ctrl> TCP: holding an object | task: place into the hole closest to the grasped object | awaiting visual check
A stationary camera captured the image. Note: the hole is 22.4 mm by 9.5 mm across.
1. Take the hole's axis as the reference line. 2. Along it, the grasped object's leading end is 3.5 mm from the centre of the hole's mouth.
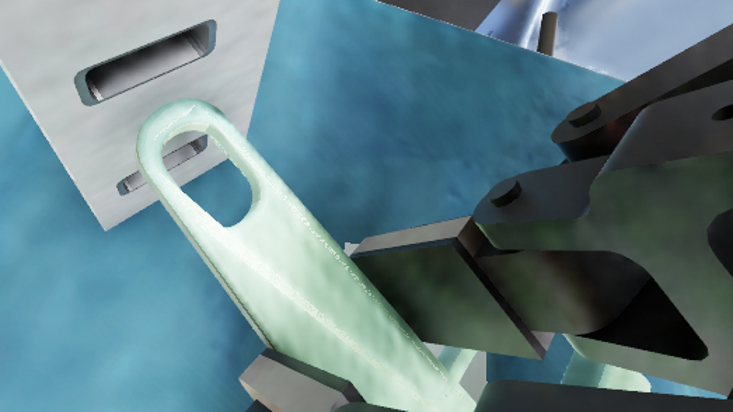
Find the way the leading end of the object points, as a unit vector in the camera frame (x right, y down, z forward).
[-0.60, -0.80, 0.00]
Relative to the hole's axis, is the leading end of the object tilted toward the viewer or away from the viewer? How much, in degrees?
14° toward
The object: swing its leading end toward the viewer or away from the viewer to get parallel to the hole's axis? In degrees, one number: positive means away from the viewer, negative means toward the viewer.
14
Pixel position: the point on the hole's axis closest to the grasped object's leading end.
[163, 76]
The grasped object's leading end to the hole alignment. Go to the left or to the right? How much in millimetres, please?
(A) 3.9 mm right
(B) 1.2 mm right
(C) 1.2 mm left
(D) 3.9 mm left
A
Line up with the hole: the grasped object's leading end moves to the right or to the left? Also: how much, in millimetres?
3.9 mm right
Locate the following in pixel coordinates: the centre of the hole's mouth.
[153, 61]
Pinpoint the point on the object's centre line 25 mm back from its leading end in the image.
[238, 212]
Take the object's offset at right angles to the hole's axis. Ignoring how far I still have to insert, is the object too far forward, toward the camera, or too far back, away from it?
It's too far back.
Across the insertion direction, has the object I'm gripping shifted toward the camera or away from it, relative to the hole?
It has shifted away from the camera.
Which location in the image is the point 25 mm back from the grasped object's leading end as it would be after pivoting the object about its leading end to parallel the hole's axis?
[234, 212]
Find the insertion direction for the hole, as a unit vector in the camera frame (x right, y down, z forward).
[-0.63, -0.74, 0.24]
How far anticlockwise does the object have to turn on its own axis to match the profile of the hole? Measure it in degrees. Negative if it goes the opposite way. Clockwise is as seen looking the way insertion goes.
2
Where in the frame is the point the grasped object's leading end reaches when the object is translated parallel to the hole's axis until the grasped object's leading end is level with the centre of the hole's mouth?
[150, 96]
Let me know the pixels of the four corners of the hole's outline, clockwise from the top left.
[82, 72], [209, 21], [207, 53], [93, 103]
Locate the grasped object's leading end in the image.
[160, 109]
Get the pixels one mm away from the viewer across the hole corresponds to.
3.2
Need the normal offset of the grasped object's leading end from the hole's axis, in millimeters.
10.8
